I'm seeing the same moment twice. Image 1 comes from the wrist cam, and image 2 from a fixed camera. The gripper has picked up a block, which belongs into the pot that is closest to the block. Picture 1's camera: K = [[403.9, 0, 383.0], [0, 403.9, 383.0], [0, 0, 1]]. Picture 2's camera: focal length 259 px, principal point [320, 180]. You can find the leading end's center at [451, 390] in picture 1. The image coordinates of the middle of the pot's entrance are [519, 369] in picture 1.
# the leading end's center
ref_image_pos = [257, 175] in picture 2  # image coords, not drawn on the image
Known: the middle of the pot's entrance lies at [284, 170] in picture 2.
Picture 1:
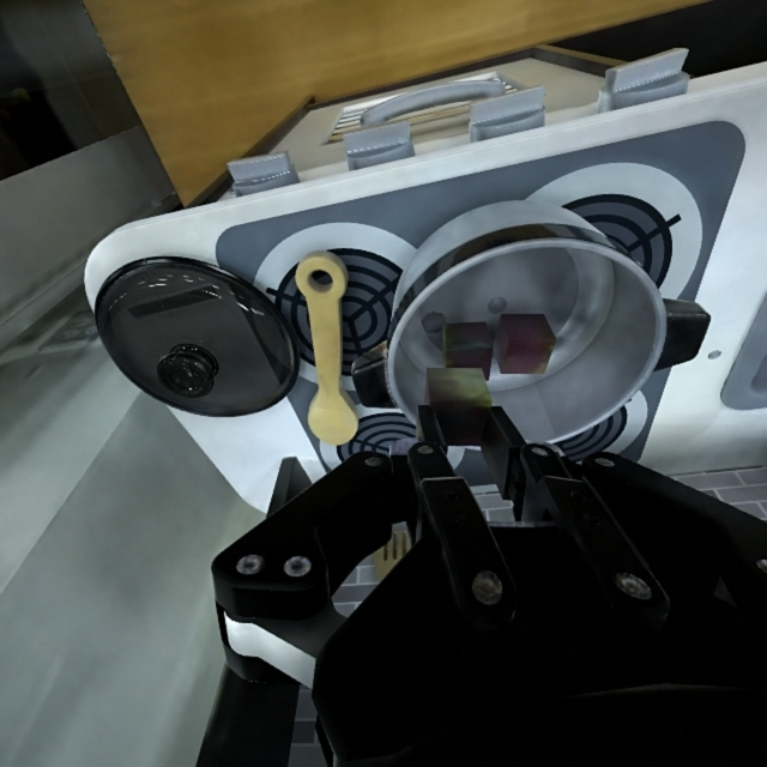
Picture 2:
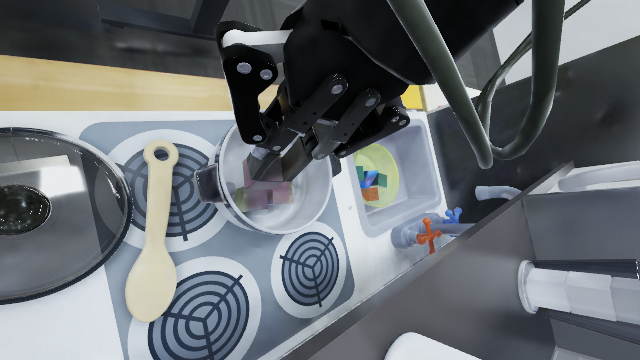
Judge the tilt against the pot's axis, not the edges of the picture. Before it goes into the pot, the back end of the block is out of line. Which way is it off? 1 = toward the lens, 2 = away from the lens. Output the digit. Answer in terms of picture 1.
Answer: 1
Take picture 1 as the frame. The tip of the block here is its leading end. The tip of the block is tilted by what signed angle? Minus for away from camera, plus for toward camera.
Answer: -8°
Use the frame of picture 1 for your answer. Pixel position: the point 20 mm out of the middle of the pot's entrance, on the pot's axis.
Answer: [530, 399]
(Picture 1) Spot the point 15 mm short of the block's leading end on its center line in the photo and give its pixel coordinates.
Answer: [455, 409]
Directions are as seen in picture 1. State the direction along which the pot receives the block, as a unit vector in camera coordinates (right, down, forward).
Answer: [0.02, -0.67, 0.74]
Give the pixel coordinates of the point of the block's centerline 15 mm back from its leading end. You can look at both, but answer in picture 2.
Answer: [264, 170]
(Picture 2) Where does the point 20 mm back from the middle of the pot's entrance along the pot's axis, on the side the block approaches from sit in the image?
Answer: [295, 166]
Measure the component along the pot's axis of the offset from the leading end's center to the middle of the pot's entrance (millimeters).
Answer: 5.7
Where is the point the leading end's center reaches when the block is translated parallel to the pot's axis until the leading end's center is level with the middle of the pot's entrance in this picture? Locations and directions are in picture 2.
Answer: [254, 176]
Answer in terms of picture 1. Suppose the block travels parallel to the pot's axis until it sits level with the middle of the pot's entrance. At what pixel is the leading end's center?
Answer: [450, 381]
